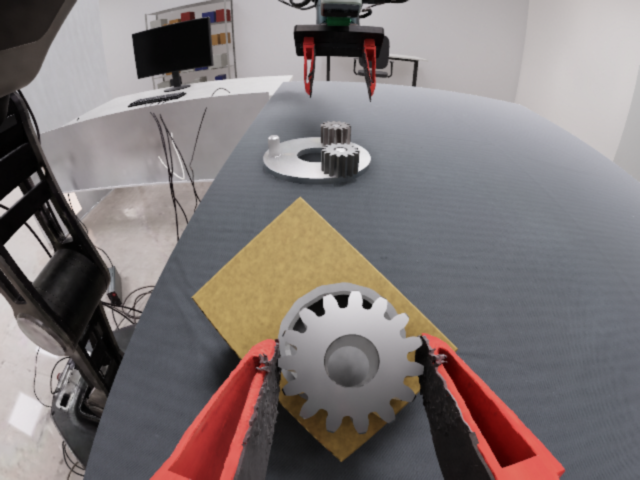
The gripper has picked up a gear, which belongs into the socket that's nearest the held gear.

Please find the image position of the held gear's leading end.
[348, 366]
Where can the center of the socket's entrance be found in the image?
[341, 347]
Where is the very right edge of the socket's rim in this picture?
[398, 345]
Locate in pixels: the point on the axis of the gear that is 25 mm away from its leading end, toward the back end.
[351, 361]
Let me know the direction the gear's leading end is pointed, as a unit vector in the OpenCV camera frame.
[0.05, 0.45, 0.89]
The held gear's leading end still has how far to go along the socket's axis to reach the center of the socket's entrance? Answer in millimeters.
Hard to tell from nearly end-on: roughly 1 to 14 mm. A look from the side would settle it.
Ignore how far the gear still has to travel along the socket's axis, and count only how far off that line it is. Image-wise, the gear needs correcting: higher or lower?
Higher
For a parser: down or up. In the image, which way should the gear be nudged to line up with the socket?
up
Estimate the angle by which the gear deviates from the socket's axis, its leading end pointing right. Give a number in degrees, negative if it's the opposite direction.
-1
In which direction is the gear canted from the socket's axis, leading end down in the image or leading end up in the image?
Down
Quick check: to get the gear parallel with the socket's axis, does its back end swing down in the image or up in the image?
Down
